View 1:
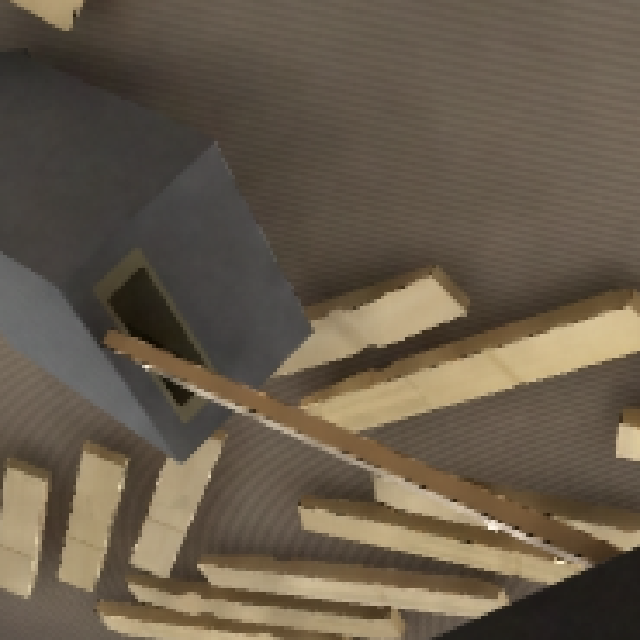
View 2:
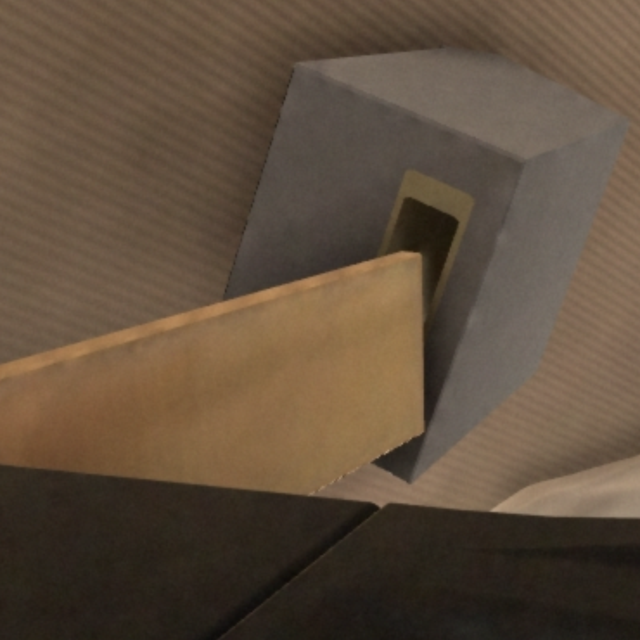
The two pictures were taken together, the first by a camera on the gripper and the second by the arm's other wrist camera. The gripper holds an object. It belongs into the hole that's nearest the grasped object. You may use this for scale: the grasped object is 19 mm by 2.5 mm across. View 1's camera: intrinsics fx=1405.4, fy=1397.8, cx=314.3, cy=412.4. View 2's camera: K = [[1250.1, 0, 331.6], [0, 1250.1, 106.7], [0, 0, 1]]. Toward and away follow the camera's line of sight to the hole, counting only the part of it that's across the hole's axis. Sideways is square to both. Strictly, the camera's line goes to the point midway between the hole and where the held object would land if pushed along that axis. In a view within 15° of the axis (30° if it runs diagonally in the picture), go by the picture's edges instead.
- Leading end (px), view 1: (152, 360)
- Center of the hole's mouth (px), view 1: (162, 339)
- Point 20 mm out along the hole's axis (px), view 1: (257, 397)
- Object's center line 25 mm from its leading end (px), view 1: (289, 420)
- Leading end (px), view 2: (412, 342)
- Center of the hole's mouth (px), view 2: (399, 304)
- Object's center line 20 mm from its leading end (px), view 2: (306, 385)
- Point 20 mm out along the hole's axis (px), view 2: (314, 351)
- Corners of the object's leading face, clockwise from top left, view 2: (400, 250), (421, 252), (424, 433), (403, 430)
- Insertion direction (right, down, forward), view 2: [0.44, -0.08, 0.89]
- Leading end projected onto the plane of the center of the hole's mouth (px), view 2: (424, 334)
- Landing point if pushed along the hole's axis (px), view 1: (136, 350)
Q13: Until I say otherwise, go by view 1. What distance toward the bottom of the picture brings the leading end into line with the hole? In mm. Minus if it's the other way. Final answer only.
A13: -3
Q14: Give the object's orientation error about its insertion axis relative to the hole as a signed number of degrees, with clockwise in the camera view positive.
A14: -21°
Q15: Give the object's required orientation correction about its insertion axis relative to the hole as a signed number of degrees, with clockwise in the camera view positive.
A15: 21°
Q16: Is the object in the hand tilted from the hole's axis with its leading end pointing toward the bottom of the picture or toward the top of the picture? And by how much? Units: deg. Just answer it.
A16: 6 degrees down
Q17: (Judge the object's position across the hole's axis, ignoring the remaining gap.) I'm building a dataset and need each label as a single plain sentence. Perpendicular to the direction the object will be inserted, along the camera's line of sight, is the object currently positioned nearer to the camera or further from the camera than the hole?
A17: It is positioned nearer to the camera.
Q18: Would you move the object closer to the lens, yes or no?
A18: No
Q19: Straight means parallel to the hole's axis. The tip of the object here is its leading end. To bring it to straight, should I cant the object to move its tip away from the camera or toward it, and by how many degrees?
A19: Tip away from the camera, 2°
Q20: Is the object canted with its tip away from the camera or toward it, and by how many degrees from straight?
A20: Tip toward the camera, 2°
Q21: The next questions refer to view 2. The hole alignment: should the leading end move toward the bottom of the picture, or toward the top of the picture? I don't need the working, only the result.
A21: Up
